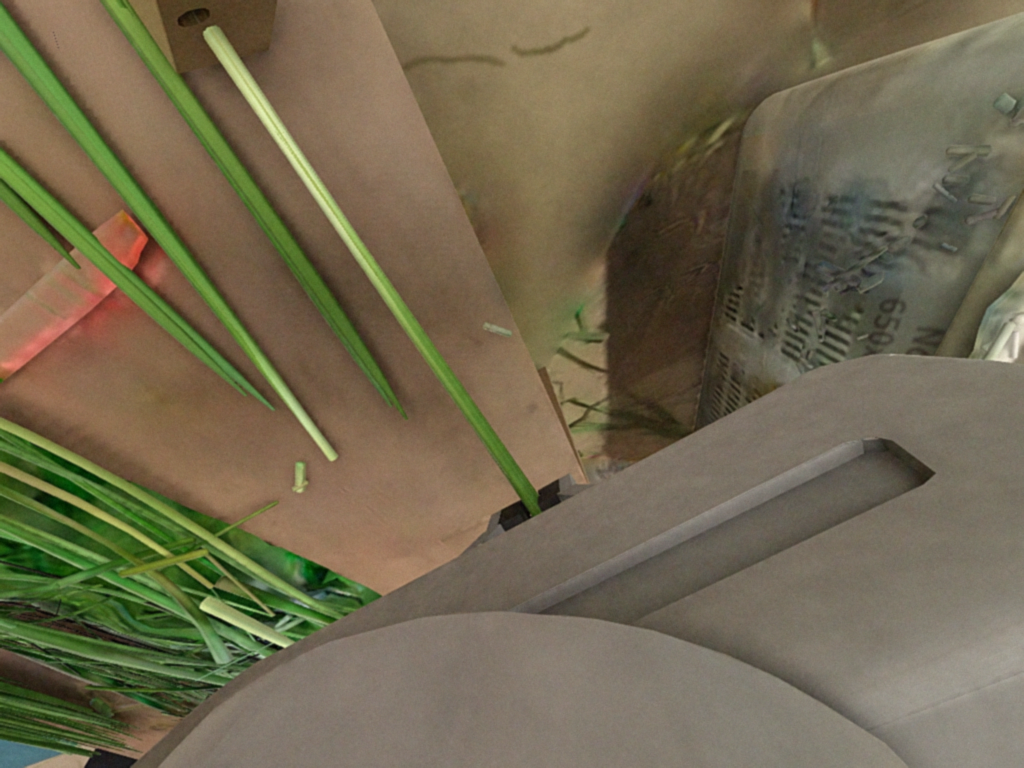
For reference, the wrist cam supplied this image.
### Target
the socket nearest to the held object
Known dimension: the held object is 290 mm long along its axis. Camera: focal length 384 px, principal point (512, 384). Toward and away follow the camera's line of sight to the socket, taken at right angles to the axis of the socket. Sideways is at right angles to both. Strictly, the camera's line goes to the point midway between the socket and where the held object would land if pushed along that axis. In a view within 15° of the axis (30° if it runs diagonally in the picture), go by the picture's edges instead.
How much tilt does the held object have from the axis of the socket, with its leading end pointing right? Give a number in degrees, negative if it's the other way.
-4
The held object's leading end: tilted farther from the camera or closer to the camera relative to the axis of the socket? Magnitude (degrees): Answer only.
14 deg farther
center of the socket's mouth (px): (193, 17)
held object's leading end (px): (208, 28)
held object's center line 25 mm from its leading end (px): (276, 128)
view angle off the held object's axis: 58 deg
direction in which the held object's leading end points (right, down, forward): [-0.50, -0.81, -0.31]
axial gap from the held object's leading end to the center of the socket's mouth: 2.8 mm
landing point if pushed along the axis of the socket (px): (200, 14)
